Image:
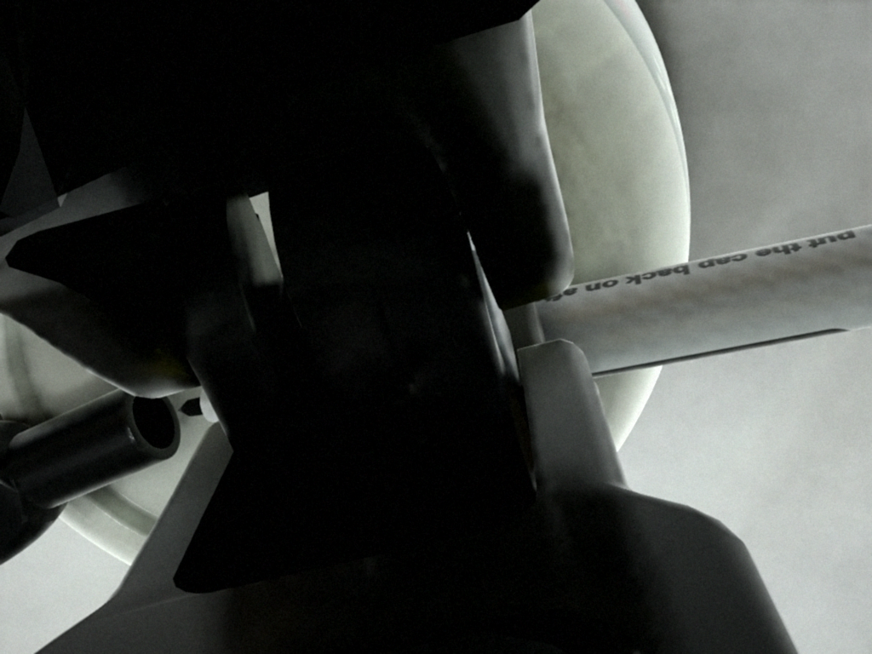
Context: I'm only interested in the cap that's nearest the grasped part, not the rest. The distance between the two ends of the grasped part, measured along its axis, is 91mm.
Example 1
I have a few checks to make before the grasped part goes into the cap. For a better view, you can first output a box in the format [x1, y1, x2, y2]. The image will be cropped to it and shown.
[90, 370, 260, 540]
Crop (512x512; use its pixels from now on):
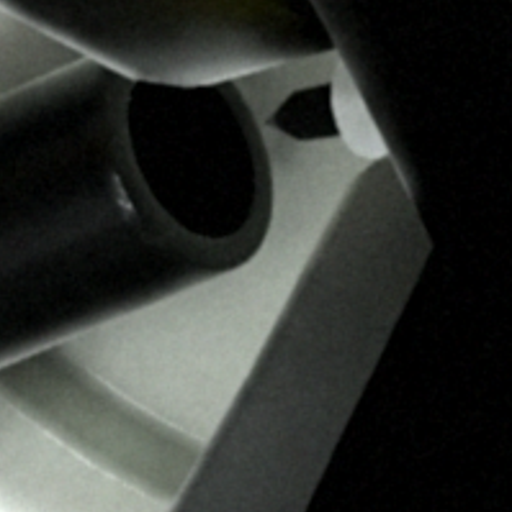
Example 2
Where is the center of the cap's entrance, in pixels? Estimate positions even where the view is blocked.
[193, 149]
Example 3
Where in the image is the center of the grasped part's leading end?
[263, 123]
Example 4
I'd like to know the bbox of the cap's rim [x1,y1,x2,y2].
[128, 62, 254, 237]
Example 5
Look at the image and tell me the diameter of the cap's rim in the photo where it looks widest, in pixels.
187 px
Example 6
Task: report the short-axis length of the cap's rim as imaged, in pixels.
109 px
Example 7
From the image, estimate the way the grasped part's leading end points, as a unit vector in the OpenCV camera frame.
[-0.95, 0.19, 0.24]
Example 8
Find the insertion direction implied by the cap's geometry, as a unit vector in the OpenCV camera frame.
[-0.88, 0.37, 0.31]
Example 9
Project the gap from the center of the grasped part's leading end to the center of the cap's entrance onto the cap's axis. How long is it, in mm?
4.6 mm
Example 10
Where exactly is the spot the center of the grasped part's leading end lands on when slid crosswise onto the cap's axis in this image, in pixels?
[287, 108]
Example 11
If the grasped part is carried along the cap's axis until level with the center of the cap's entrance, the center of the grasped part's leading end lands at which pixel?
[168, 164]
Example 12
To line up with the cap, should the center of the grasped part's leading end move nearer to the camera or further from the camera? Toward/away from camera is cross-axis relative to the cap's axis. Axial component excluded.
Further
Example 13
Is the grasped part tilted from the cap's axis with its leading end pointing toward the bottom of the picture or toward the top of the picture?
Up
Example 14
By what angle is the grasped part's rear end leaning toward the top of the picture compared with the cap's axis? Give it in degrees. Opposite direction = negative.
-11
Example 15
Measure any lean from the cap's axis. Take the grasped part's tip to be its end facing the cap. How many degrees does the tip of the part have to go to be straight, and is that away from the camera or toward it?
4°, away from the camera
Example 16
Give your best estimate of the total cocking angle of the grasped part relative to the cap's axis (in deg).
12 degrees
